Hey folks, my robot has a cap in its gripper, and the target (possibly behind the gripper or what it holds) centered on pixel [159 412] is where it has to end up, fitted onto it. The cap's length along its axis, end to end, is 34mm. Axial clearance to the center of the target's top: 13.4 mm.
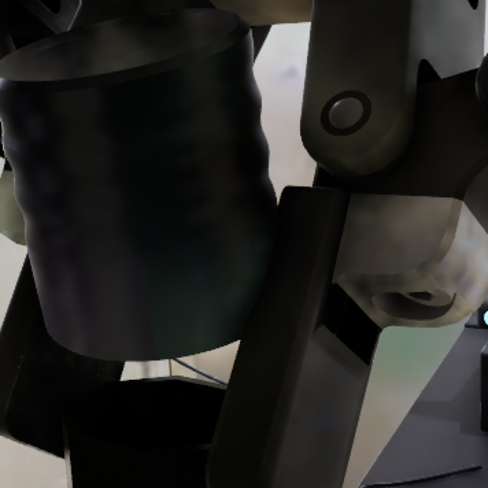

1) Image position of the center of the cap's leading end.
[163, 299]
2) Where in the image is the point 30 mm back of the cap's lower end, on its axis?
[121, 75]
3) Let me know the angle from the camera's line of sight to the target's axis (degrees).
67°
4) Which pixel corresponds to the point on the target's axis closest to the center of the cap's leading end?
[152, 310]
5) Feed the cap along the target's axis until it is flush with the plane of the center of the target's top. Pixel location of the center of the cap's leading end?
[170, 398]
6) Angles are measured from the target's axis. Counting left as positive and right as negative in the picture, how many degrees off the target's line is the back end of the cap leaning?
6°
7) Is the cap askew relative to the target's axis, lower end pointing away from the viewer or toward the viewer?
Away
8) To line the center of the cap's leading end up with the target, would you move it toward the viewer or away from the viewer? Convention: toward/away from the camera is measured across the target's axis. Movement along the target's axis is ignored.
Toward
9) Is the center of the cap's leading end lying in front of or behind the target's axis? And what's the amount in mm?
Behind, 4.4 mm
